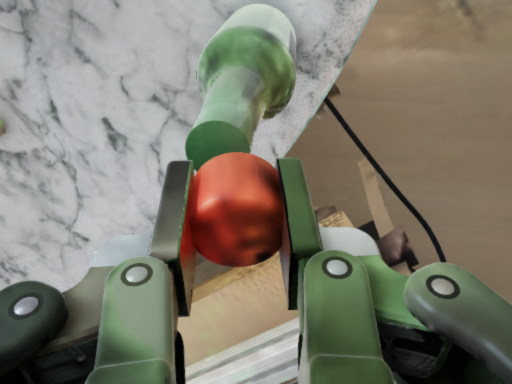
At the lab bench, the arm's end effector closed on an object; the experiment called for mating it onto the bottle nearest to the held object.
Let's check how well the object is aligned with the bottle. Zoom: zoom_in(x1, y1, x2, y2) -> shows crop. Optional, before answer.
zoom_in(130, 100, 330, 300)
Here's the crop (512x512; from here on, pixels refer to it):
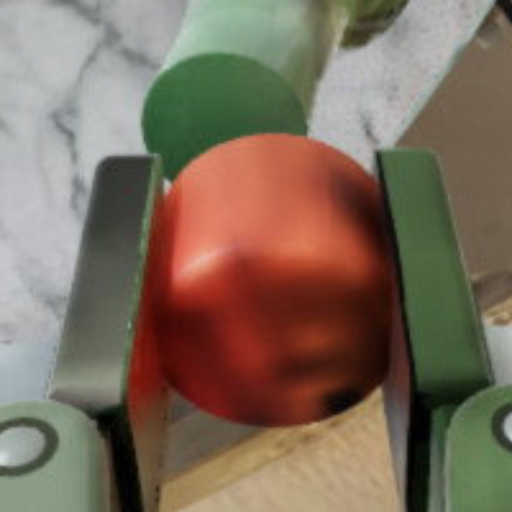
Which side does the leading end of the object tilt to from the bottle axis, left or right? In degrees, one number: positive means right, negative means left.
-10
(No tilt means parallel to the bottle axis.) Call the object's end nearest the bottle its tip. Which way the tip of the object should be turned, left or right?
It should be turned to the right.
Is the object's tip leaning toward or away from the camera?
It's leaning toward the camera.
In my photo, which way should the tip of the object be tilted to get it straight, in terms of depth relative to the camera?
Away from the camera
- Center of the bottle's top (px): [223, 131]
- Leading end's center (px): [274, 228]
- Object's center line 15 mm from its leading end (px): [277, 323]
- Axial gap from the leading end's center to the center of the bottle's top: 23.4 mm
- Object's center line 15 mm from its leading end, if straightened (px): [256, 303]
